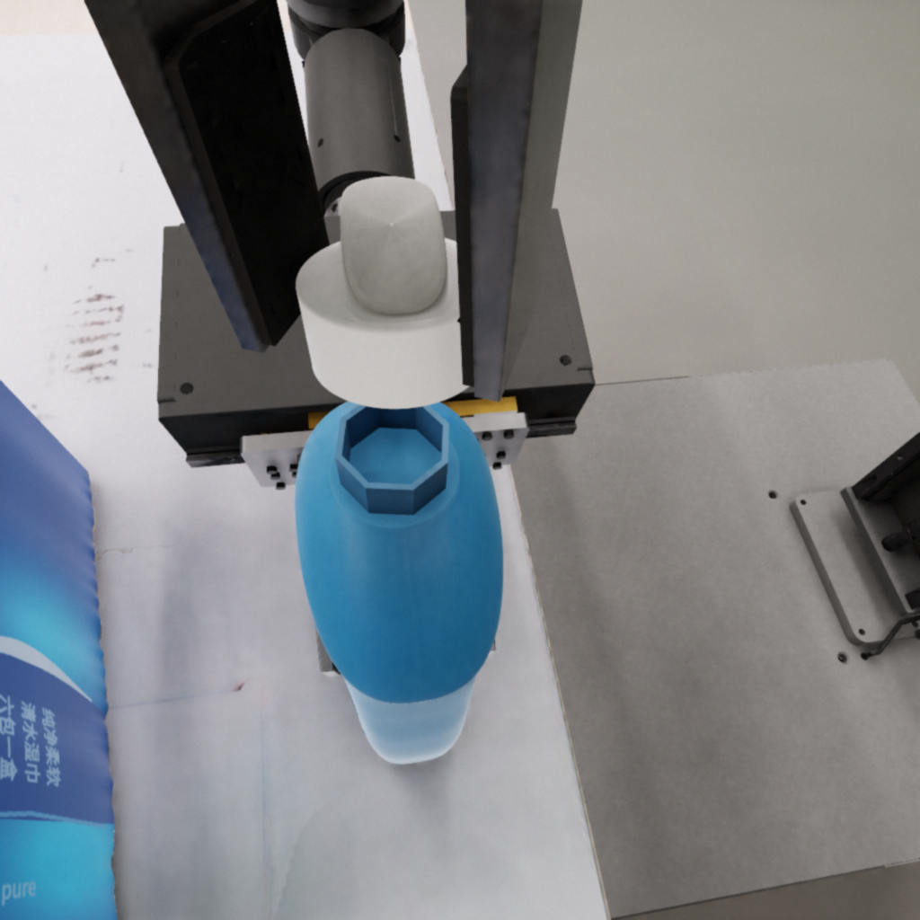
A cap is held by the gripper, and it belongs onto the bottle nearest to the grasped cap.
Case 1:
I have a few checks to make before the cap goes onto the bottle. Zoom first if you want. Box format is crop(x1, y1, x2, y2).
crop(200, 100, 650, 550)
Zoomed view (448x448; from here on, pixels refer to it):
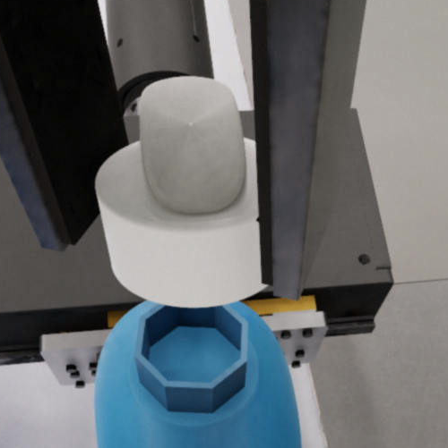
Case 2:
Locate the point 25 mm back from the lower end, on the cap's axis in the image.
[190, 119]
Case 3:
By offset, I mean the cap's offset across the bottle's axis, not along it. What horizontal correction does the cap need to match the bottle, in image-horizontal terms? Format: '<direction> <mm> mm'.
left 2.1 mm
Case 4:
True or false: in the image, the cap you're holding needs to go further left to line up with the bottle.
True
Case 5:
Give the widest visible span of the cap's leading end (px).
174 px
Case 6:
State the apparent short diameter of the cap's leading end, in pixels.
99 px
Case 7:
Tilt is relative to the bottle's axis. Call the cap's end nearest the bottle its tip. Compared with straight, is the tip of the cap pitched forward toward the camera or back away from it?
The tip is pitched forward toward the camera.
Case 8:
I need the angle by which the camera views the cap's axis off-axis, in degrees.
56°
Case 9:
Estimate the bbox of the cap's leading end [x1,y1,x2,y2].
[111, 208, 285, 307]
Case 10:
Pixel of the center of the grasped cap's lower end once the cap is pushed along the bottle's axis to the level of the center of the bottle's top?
[201, 343]
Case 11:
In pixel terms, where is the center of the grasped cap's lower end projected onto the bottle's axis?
[187, 247]
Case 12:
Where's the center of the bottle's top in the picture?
[192, 338]
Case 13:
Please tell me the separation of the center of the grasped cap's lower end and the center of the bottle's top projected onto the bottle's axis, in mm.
31.6 mm
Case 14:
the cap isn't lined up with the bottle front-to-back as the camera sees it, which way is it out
forward, toward the camera
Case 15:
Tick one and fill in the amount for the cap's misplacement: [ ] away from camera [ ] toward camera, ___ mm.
Toward camera, 1.3 mm
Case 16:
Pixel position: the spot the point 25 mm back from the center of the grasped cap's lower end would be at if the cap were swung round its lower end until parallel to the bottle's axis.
[195, 146]
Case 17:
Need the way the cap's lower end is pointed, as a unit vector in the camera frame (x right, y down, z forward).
[-0.01, 0.73, 0.69]
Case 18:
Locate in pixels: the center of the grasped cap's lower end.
[198, 253]
